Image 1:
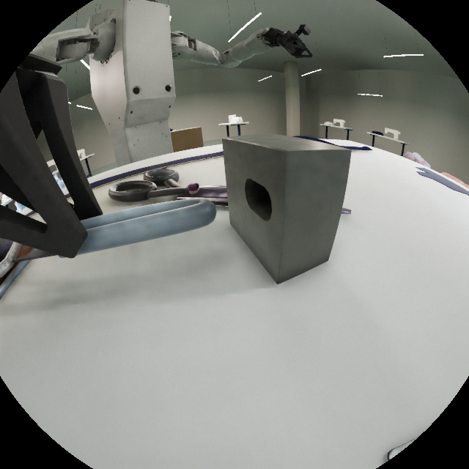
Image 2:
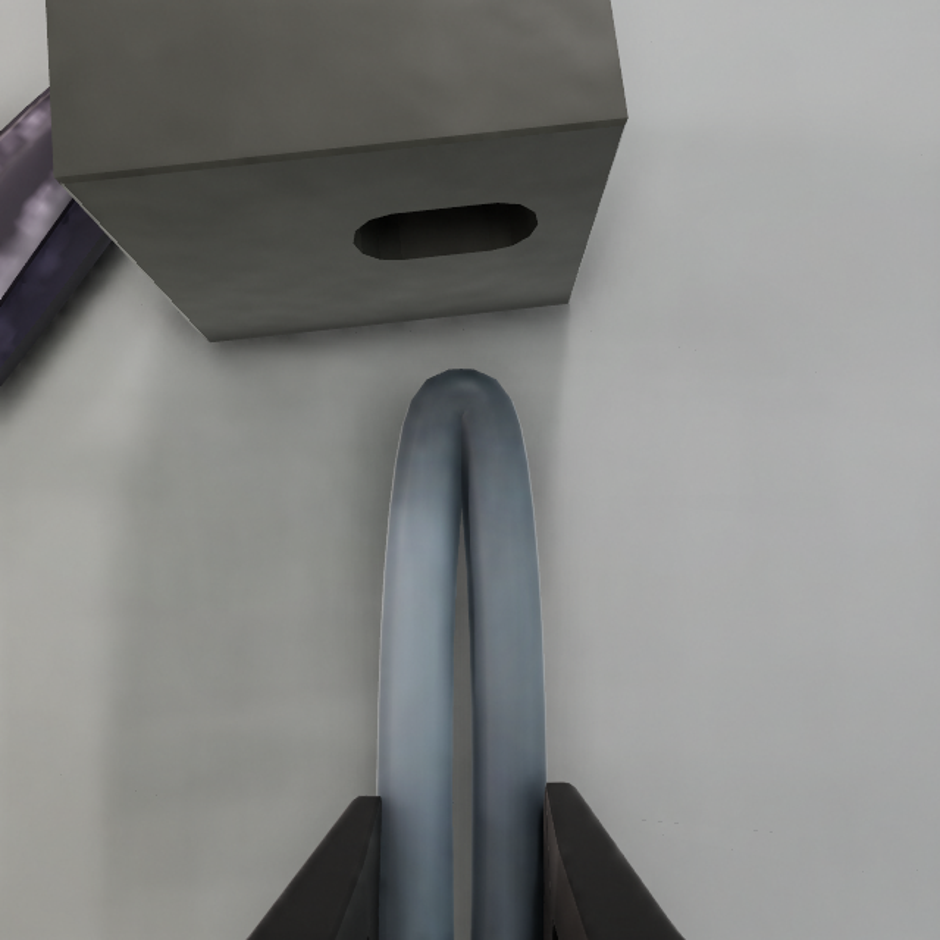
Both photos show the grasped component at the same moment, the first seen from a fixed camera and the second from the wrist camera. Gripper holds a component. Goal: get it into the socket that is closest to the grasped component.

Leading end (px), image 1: (216, 209)
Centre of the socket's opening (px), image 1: (256, 198)
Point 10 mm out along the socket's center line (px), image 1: (235, 203)
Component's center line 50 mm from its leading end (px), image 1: (100, 231)
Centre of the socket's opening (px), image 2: (445, 233)
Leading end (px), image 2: (461, 370)
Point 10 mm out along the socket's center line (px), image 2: (454, 305)
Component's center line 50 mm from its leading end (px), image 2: (461, 775)
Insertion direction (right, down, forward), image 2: [-0.11, -0.98, 0.16]
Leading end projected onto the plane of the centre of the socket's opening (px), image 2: (445, 234)
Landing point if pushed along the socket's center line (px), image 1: (256, 200)
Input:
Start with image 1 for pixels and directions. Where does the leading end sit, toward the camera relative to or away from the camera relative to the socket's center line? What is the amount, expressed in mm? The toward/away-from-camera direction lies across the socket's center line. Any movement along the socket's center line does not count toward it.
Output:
Away, 0.3 mm
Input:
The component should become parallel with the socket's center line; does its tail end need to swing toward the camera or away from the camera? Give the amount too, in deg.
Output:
Toward, 4.5 deg
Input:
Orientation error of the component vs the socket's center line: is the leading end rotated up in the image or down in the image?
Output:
Down
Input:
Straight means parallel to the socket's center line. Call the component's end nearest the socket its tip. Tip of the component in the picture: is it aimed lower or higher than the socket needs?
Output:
lower
